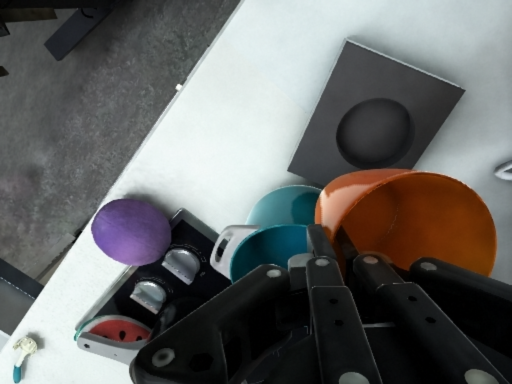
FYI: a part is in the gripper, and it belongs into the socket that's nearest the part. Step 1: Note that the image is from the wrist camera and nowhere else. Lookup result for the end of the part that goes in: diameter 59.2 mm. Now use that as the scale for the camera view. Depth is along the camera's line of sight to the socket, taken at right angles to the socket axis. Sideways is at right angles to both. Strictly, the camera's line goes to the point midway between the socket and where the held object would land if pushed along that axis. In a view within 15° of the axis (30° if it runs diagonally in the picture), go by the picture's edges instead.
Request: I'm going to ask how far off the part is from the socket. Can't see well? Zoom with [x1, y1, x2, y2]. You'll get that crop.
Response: [170, 20, 470, 320]
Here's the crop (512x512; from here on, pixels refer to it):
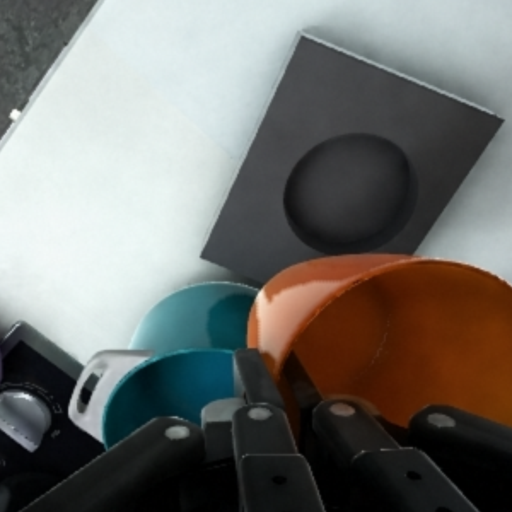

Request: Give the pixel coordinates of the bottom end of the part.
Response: (311, 325)

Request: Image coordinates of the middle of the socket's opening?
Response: (349, 197)

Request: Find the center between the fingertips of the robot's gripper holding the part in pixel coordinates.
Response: (261, 378)

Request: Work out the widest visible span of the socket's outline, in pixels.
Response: 138 px

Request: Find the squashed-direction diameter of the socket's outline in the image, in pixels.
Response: 119 px

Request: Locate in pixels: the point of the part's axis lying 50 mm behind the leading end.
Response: (367, 369)

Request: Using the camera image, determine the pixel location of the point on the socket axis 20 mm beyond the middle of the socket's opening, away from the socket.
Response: (355, 213)

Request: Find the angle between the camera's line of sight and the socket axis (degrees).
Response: 21 deg

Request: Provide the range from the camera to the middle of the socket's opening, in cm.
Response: 29.2 cm

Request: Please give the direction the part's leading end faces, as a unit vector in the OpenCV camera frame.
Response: [-0.07, -0.22, 0.97]

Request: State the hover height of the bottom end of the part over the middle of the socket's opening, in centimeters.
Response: 7.2 cm

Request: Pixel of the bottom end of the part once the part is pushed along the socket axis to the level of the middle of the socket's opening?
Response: (299, 249)

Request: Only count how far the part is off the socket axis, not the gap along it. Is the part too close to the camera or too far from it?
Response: Too far

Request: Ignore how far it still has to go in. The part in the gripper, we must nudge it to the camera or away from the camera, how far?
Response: To the camera, 19 mm.

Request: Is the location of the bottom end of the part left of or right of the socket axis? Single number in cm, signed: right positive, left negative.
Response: -2.8

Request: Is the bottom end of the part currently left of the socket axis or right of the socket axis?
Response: left

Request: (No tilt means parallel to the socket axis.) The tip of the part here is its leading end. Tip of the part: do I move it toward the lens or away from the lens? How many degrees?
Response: Toward the lens, 11°

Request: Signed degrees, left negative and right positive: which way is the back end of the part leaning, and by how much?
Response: +18°

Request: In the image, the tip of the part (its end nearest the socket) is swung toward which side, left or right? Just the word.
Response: left

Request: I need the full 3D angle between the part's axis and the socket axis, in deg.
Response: 21 deg
